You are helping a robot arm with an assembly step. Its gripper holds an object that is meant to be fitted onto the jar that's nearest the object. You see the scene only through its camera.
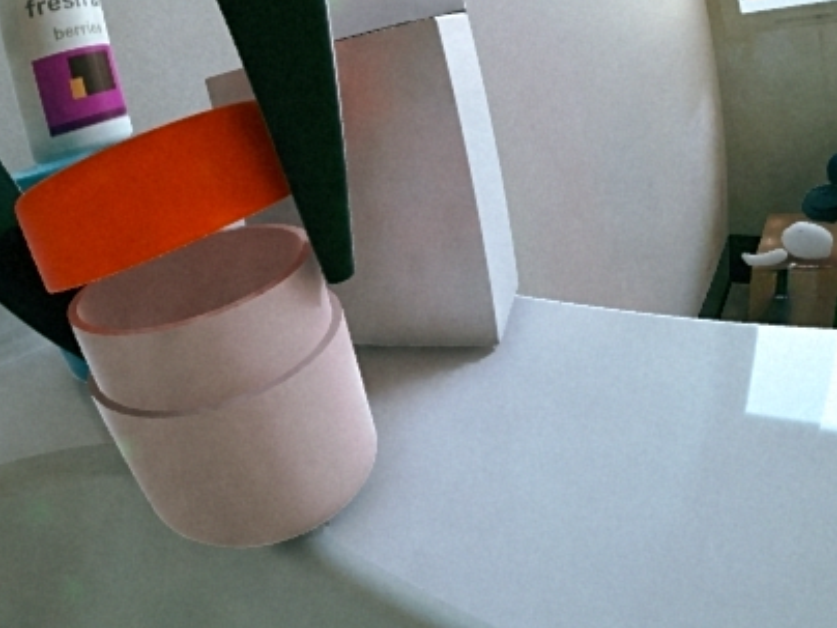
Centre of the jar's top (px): (187, 271)

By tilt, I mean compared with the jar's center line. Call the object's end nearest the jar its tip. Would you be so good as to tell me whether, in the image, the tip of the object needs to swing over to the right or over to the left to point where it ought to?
It needs to swing 5° over to the left.

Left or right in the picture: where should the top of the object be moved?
Right

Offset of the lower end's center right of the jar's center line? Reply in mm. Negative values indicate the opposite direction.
0
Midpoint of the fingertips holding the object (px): (207, 292)
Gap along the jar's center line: 7 mm

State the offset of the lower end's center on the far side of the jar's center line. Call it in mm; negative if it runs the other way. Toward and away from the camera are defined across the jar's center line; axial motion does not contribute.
1
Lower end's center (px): (178, 236)
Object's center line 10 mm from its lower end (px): (158, 189)

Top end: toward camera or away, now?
away
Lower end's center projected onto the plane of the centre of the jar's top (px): (189, 269)
